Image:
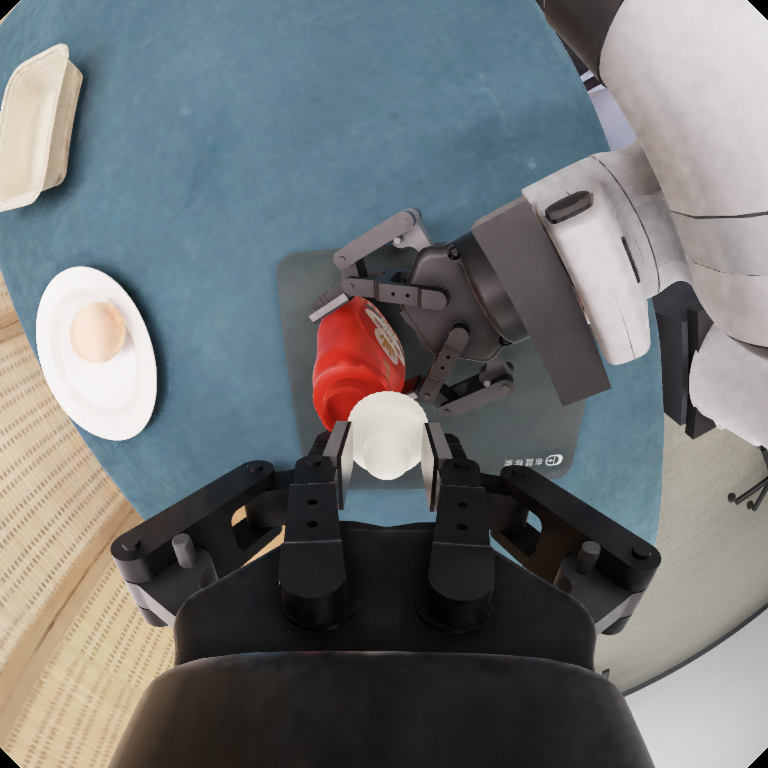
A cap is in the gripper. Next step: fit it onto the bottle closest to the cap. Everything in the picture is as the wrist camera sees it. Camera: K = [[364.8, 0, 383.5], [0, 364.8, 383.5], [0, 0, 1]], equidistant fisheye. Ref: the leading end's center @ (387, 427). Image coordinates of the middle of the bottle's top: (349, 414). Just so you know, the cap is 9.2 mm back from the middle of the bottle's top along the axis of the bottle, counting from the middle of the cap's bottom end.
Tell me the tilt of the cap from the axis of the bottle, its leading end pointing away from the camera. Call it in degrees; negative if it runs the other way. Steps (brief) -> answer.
Leading end at (387, 427)
30 mm back along its center line: (386, 464)
If it were straight, that would be at (387, 464)
The difference has a component of 0.1 px toward the camera
At about 1.99 px/mm, that's 0.1 / 1.99 = 0.1 mm
Its tail end leans asin(0.1 / 30) = 0° that way
Answer: 0
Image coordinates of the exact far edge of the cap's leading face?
(382, 460)
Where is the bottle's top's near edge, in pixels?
(351, 387)
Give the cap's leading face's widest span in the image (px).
81
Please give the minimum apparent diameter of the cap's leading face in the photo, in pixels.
70
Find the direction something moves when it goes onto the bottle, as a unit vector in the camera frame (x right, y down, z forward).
[0.02, -0.39, 0.92]
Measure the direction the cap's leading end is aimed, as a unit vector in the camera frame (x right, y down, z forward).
[0.02, -0.39, 0.92]
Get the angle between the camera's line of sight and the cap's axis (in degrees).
30
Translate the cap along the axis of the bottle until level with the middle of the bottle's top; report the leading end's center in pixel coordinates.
(387, 418)
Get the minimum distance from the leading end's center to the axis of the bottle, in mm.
19.5
